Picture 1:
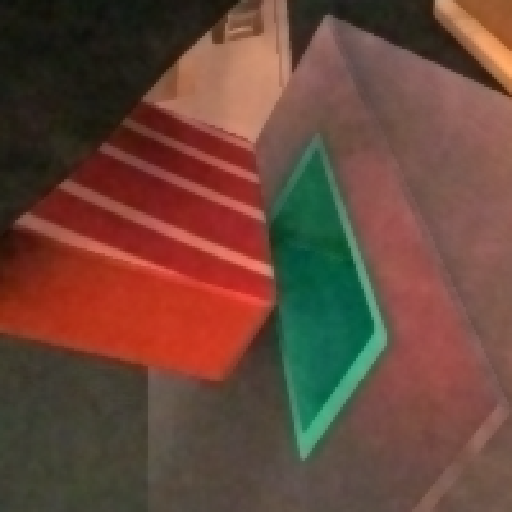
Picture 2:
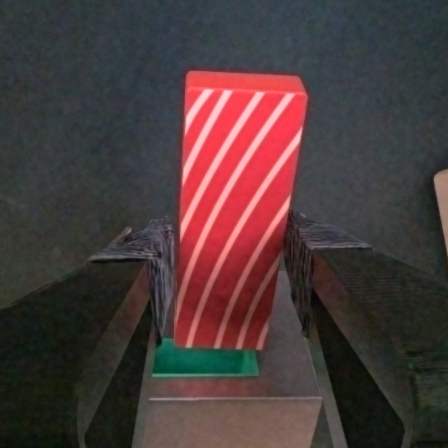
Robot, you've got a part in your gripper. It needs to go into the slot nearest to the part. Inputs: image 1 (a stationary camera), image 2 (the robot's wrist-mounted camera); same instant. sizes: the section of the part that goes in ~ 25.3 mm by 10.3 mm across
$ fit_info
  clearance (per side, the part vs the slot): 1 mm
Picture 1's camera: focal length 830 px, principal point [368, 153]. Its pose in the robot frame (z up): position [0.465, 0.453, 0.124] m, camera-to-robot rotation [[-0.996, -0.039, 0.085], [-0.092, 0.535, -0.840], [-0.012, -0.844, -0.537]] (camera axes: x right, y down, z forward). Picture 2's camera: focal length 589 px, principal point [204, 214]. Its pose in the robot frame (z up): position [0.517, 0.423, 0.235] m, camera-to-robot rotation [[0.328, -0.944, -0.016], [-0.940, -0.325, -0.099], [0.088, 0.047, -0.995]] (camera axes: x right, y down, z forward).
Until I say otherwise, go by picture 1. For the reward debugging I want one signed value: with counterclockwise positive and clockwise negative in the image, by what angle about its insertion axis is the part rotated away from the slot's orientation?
-2°
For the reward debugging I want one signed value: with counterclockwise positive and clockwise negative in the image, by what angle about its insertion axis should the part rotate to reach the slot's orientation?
2°
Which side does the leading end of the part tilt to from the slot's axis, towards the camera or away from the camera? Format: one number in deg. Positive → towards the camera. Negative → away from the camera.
0
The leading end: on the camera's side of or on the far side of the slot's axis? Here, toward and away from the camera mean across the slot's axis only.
far side
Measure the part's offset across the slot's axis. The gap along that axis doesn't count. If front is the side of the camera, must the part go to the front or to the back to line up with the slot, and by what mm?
To the front, 5.8 mm.
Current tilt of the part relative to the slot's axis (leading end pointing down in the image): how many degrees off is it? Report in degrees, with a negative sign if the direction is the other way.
0
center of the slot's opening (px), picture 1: [311, 274]
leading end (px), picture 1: [243, 251]
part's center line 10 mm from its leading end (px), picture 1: [144, 221]
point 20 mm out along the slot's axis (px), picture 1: [100, 211]
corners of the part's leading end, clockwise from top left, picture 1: [255, 139], [283, 306], [228, 387], [214, 210]
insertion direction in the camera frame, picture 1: [0.84, 0.32, 0.43]
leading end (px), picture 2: [218, 336]
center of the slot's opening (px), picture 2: [200, 356]
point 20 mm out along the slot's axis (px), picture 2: [205, 303]
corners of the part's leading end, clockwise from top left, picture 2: [174, 321], [261, 324], [265, 351], [173, 348]
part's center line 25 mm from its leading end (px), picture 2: [226, 267]
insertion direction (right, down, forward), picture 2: [-0.07, 0.83, 0.55]
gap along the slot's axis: 5.0 mm
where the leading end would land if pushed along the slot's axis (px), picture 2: [217, 348]
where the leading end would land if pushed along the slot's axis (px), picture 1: [288, 264]
